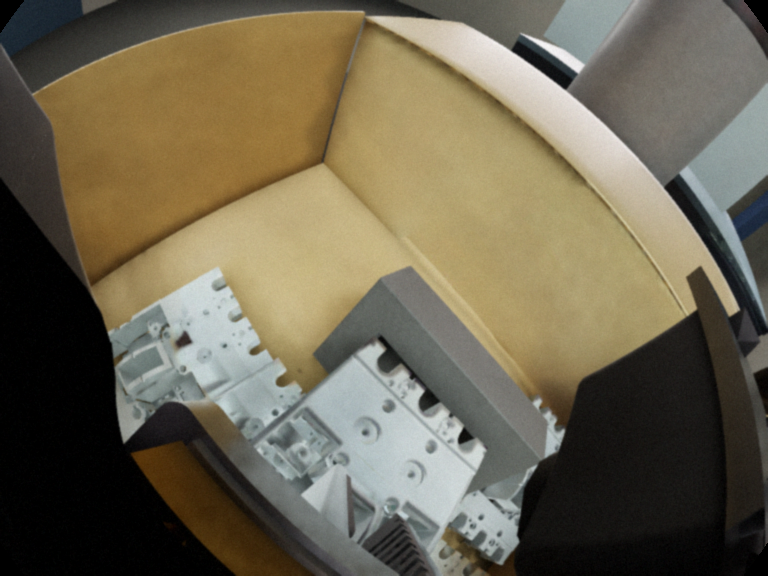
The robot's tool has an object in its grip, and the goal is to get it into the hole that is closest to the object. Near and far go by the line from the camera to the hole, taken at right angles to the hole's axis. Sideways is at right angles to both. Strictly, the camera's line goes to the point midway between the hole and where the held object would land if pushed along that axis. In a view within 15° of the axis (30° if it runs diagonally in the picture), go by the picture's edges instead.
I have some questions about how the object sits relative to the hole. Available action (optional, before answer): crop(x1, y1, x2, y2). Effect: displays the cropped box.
crop(270, 190, 590, 510)
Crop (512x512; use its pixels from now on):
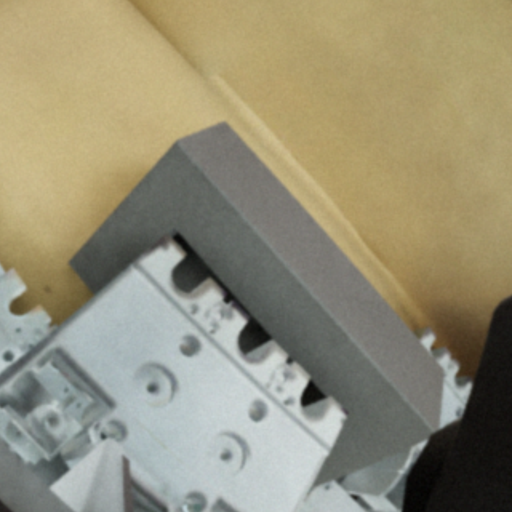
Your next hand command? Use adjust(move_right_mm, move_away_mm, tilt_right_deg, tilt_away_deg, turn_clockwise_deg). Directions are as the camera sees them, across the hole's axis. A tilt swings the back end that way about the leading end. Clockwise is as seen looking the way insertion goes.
adjust(-3.3, 13.8, 0, -12, 1)
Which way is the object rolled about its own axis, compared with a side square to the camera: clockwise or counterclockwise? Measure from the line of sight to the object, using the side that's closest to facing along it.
clockwise
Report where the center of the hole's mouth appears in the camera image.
(219, 344)
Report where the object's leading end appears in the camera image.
(229, 347)
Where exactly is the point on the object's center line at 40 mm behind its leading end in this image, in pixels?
(152, 444)
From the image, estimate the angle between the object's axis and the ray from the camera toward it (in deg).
53°
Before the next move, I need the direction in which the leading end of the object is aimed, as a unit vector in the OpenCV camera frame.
[0.54, -0.38, 0.75]
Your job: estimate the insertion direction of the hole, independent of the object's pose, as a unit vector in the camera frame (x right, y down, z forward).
[0.47, -0.22, 0.86]
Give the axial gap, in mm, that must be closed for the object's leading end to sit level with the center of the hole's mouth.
14.4 mm
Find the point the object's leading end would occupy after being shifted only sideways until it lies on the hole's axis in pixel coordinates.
(200, 367)
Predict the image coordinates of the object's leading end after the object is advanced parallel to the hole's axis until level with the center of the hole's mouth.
(246, 324)
